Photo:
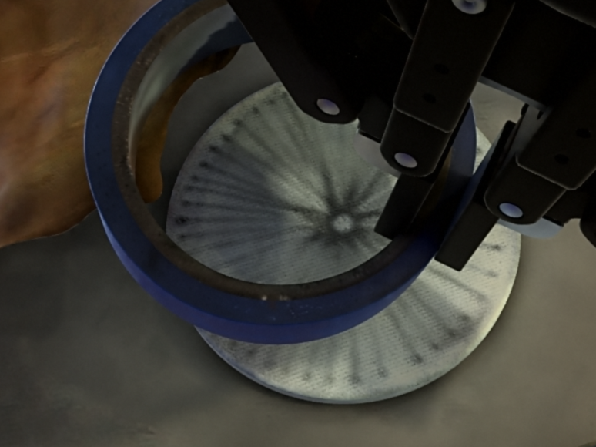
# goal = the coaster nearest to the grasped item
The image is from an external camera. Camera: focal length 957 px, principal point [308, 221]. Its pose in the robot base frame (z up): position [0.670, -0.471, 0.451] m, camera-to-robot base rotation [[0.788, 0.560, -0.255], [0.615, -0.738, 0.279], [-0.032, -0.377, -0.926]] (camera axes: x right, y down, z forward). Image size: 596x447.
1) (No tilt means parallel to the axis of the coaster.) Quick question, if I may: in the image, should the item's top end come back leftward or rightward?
It should come back 6° leftward.
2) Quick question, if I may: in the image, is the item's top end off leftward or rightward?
It is off 6° rightward.
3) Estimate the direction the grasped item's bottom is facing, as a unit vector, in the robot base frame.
[-0.13, -0.02, -0.99]
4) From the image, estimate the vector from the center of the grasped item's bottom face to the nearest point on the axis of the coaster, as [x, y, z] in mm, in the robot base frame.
[14.8, 8.6, 0.0]
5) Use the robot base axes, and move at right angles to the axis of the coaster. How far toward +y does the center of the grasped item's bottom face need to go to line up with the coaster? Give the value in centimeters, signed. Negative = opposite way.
+0.86
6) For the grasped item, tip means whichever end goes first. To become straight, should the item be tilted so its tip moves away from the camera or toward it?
It should be tilted so its tip moves toward the camera.
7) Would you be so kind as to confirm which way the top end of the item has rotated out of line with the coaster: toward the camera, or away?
Toward
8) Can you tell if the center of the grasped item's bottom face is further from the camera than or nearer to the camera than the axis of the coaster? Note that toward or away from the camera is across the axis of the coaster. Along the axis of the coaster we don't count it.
further
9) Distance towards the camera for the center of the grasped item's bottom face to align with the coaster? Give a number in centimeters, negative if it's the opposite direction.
+0.34
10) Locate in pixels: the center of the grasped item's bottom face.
[277, 167]
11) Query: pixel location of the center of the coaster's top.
[342, 222]
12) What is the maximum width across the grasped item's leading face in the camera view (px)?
358
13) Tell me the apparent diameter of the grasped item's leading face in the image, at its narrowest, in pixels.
333
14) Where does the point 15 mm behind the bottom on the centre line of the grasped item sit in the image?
[280, 145]
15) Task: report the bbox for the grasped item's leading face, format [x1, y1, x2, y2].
[95, 9, 453, 343]
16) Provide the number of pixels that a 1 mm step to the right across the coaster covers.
3.4
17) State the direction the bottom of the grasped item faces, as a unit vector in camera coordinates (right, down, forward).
[-0.08, 0.31, 0.95]
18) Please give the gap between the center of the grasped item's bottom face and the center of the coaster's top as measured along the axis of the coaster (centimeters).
3.34
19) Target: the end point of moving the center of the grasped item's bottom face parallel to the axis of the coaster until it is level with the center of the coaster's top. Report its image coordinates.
[284, 216]
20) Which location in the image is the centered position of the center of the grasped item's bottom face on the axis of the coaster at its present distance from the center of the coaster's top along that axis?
[342, 174]
